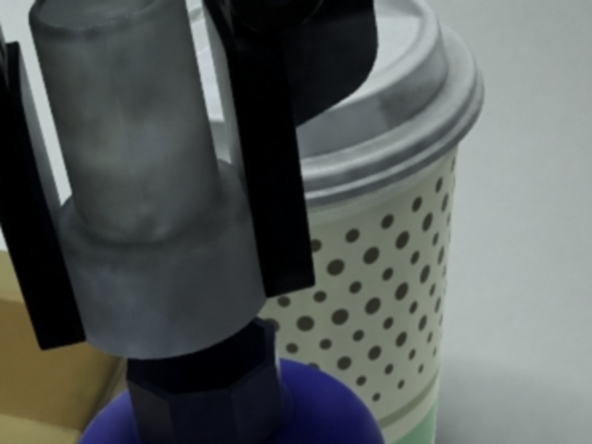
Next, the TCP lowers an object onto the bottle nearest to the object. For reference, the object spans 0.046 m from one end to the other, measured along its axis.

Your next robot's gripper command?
Move the object 2.5 mm right. Then slide it straight on.
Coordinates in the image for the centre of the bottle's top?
(199, 351)
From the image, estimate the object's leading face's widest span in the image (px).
204
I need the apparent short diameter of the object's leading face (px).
116
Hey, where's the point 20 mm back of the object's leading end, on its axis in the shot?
(143, 176)
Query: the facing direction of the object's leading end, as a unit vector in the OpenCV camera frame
[0.24, 0.73, 0.64]
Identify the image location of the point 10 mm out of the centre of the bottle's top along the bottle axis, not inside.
(188, 295)
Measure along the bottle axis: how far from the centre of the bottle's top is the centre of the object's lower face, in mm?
11.2 mm
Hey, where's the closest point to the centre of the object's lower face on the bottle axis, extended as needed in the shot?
(187, 289)
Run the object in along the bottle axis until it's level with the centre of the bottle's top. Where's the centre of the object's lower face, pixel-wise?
(183, 358)
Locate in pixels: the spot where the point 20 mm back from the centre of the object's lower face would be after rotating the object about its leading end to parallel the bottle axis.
(145, 174)
